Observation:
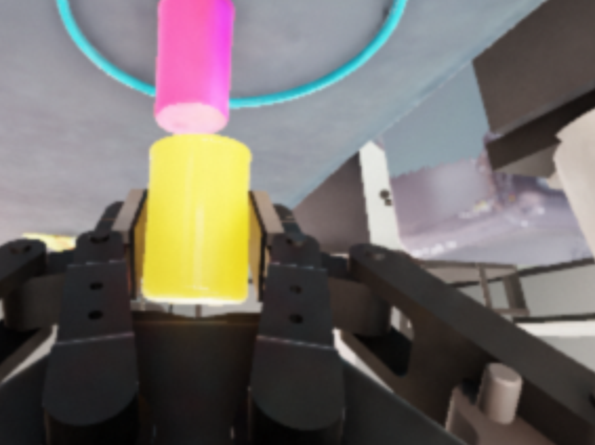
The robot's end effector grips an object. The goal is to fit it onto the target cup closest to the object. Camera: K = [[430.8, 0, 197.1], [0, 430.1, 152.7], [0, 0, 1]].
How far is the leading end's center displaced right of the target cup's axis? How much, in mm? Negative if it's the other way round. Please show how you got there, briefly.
Leading end at (199, 154), target cup at (191, 122)
Gap along the axis ≈ 14.2 mm
Pushed straight on, it lands at (201, 121)
Its miss has a component of 9.9 px right
Scale that way ≈ 2.6 px/mm
Offset = 9.9 / 2.6 = 3.8 mm
So: 3.8
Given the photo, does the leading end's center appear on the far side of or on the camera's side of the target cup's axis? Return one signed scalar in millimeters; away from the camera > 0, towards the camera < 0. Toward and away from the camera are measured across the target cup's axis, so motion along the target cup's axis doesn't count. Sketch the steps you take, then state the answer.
Leading end at (199, 154), target cup at (191, 122)
Gap along the axis ≈ 14.2 mm
Pushed straight on, it lands at (201, 121)
Its miss has a component of 1.6 px towards the camera
Scale that way ≈ 1.22 px/mm
Offset = 1.6 / 1.22 = 1.3 mm
So: -1.3
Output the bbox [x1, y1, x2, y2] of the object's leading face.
[149, 133, 250, 172]
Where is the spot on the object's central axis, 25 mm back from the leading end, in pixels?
(197, 221)
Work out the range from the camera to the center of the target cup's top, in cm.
16.7 cm
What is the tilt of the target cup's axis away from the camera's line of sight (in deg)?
62 degrees
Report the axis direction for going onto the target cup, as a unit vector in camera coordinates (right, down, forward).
[0.03, -0.91, 0.40]
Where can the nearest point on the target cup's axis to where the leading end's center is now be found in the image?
(189, 155)
